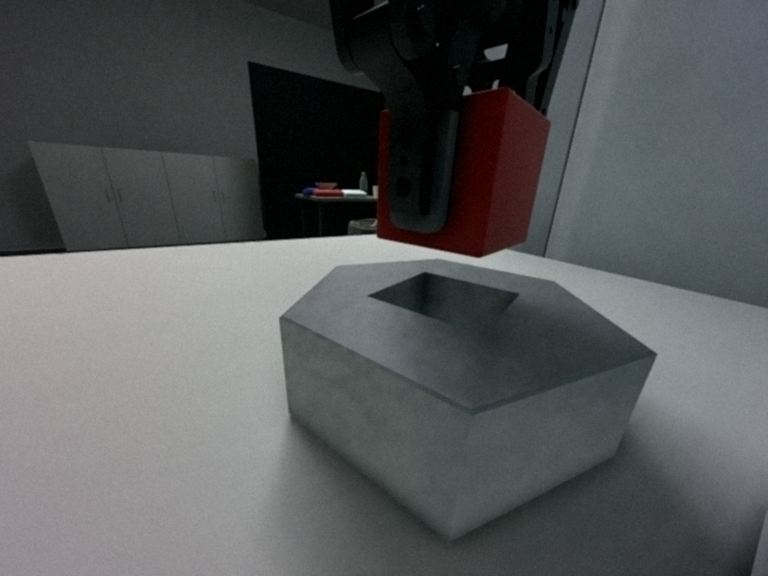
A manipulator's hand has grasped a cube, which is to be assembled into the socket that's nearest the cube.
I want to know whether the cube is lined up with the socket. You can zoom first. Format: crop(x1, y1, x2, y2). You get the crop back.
crop(250, 50, 600, 400)
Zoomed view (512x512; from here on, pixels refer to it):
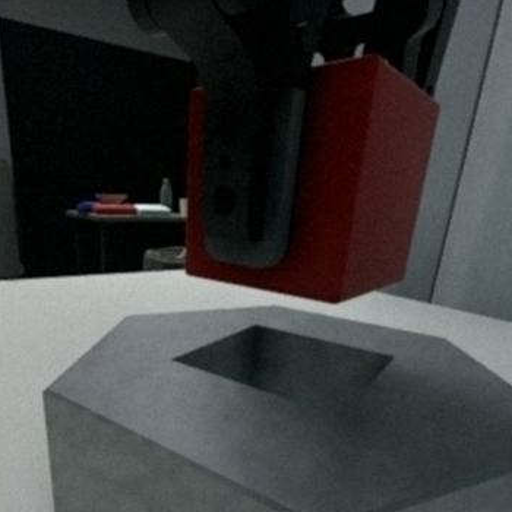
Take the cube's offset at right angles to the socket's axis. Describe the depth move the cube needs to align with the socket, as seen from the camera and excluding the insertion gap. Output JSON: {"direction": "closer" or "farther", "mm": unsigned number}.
{"direction": "closer", "mm": 6}
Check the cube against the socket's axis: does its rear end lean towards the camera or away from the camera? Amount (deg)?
0 degrees
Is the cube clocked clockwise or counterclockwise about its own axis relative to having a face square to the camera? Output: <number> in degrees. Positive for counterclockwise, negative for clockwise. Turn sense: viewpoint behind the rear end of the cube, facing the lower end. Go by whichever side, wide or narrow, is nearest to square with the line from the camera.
-28
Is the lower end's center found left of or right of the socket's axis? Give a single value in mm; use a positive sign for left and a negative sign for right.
0
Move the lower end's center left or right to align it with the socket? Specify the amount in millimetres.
0 mm
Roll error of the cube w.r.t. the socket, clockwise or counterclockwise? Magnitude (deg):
clockwise, 5 degrees
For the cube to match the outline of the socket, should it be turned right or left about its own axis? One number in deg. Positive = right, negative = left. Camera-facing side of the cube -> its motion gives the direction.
5
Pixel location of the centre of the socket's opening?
(287, 358)
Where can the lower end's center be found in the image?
(295, 279)
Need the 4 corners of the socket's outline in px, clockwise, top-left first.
(169, 359), (255, 324), (395, 356), (341, 416)
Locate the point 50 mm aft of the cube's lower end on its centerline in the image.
(317, 96)
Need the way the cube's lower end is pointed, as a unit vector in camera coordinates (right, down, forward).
[-0.04, 0.94, 0.34]
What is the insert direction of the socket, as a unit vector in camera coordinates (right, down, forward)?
[-0.04, 0.94, 0.34]
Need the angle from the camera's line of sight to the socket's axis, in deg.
70 degrees
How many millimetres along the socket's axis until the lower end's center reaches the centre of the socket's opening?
24 mm
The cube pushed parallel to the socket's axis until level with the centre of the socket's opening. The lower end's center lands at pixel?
(286, 351)
